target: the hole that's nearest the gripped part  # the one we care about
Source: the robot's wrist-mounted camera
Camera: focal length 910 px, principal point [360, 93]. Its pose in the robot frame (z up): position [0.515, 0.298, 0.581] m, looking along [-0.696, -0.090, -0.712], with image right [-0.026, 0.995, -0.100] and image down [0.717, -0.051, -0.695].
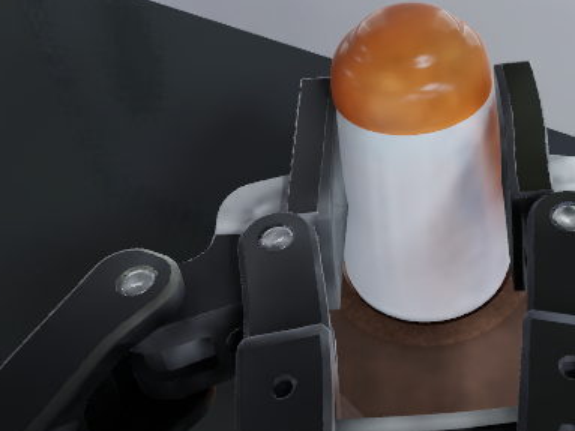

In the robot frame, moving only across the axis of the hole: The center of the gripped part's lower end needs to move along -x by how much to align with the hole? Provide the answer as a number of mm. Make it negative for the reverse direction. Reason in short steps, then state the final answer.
Move right ≈ 0.1 mm, along [-0.04, 1.00, 0.00]
Move farther from the camera ≈ 7.4 mm, along [-1.00, -0.04, 0.00]
x: 0.1 × -0.04 + 7.4 × -1.0 = -7.4 mm
=> 7.4
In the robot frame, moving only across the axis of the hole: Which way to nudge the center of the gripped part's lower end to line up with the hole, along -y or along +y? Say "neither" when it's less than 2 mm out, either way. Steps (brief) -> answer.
Move right ≈ 0.1 mm, along [-0.04, 1.00, 0.00]
Move farther from the camera ≈ 7.4 mm, along [-1.00, -0.04, 0.00]
y: 0.1 × 1.0 + 7.4 × -0.04 = -0.2 mm
=> neither
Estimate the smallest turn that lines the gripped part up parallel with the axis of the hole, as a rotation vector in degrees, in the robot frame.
[-1, 10, 0]
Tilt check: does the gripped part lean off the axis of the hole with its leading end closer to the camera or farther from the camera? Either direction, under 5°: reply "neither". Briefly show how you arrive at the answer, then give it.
Leading end at [428, 265]
50 mm back along its center line: [409, 69]
If it were straight, that would be at [414, 100]
The difference has a component of 34.3 px farther from the camera
At about 4.09 px/mm, that's 34.3 / 4.09 = 8.4 mm
Its back end leans asin(8.4 / 50) = 10° that way, so its leading end points closer to the camera
=> Closer
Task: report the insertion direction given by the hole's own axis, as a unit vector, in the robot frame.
[0.00, 0.00, -1.00]
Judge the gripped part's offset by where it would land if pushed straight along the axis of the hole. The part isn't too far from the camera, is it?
No, it isn't.
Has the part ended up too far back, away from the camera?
No
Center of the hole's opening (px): [427, 247]
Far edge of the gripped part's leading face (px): [423, 212]
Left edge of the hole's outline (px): [340, 253]
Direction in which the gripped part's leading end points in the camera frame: [0.11, 0.80, 0.58]
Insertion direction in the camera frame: [0.10, 0.69, 0.71]
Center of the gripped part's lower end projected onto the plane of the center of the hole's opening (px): [429, 276]
